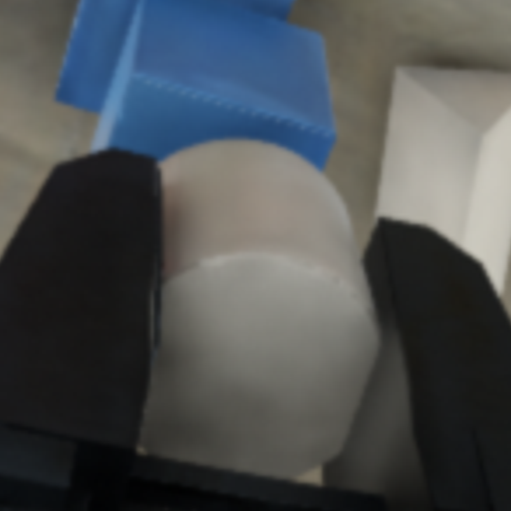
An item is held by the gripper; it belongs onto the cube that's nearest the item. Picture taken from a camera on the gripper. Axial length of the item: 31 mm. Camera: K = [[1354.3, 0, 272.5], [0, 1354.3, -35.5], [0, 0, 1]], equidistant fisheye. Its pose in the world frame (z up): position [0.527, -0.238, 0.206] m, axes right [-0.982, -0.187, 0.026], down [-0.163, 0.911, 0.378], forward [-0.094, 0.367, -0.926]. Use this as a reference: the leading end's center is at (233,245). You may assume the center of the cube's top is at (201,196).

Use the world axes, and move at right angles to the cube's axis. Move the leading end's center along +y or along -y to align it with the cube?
-y

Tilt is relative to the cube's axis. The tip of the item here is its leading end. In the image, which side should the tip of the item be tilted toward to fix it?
Right

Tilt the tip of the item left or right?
Right

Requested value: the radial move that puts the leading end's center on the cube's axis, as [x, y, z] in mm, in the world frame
[4.3, -1.2, 0.0]

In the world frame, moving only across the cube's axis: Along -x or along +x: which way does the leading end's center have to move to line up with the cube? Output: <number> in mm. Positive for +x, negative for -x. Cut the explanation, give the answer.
+4.3

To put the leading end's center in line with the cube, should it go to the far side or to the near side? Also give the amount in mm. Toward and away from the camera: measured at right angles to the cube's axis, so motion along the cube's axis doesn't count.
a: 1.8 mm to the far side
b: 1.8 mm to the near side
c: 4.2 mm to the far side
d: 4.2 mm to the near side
b

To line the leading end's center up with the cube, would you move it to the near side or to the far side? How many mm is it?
1.8 mm to the near side

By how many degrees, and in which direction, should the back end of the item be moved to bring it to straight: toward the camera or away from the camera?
7°, away from the camera

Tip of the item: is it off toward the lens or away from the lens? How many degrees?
Away from the lens, 7°

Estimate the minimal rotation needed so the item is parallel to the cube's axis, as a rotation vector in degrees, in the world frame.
[-8, 1, 0]

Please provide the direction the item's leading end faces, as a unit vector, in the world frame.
[0.03, 0.13, -0.99]

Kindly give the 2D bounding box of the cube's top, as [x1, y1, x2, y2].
[69, 71, 341, 308]

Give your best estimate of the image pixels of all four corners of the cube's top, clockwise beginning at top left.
(130,71), (341,133), (265,308), (69,254)

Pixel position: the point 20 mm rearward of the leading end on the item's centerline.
(242,326)

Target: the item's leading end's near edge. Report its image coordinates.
(235,136)

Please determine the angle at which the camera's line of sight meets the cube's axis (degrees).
32

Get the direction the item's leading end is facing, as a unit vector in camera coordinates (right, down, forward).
[-0.08, -0.26, 0.96]

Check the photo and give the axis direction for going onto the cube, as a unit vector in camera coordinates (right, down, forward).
[-0.03, -0.38, 0.93]

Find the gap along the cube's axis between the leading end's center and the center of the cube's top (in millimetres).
8.2

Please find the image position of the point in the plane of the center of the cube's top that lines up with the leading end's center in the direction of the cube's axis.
(233,209)

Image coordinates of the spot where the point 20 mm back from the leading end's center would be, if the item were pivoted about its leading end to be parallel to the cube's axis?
(233,345)
